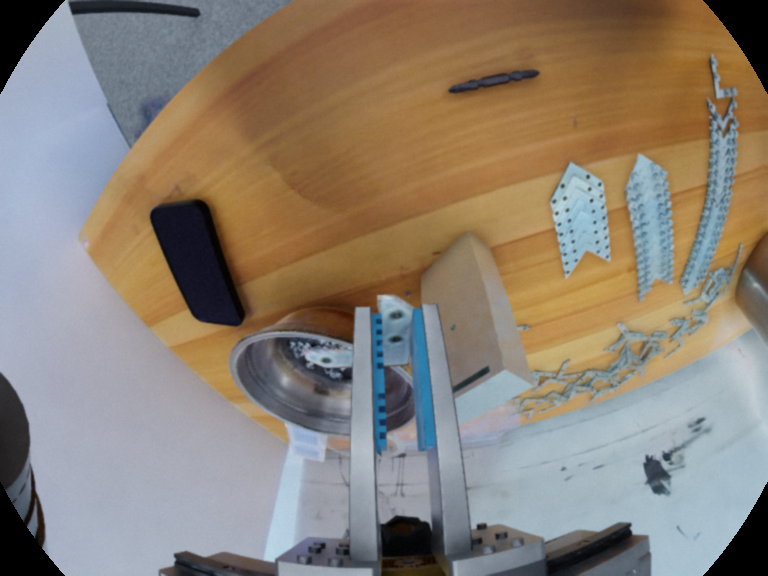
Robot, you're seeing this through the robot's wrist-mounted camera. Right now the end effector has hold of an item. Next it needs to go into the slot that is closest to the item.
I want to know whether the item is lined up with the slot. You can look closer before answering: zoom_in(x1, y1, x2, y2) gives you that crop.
zoom_in(320, 230, 570, 480)
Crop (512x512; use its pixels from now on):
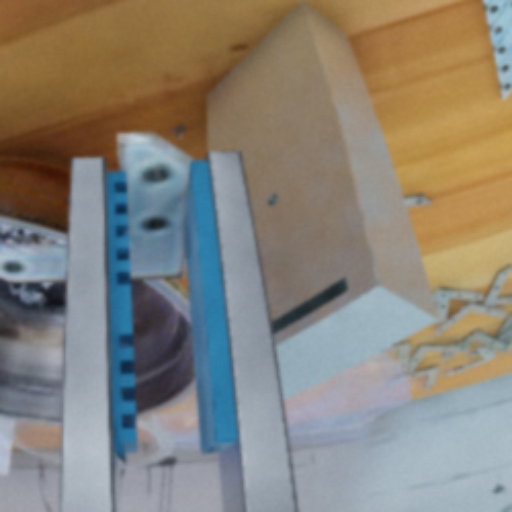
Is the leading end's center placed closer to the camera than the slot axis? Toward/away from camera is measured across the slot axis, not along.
Yes
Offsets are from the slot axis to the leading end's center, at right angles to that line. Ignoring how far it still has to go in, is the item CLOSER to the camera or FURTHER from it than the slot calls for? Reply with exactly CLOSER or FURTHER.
CLOSER
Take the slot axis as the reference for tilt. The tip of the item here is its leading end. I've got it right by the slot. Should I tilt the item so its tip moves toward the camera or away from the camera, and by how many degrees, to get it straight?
Tip toward the camera, 13.3°
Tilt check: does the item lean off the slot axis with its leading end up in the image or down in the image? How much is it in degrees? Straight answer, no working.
Up, 0.9 degrees
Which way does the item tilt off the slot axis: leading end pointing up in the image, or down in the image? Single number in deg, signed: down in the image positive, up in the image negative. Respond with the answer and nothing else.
-0.9
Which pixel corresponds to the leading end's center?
(183,274)
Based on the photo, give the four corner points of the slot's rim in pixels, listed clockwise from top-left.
(229,346), (345,276), (348,290), (229,358)
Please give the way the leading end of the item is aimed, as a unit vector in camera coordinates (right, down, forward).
[0.72, 0.47, 0.52]
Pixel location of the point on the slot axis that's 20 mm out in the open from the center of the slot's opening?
(225,293)
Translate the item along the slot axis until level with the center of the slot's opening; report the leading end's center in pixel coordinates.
(289,324)
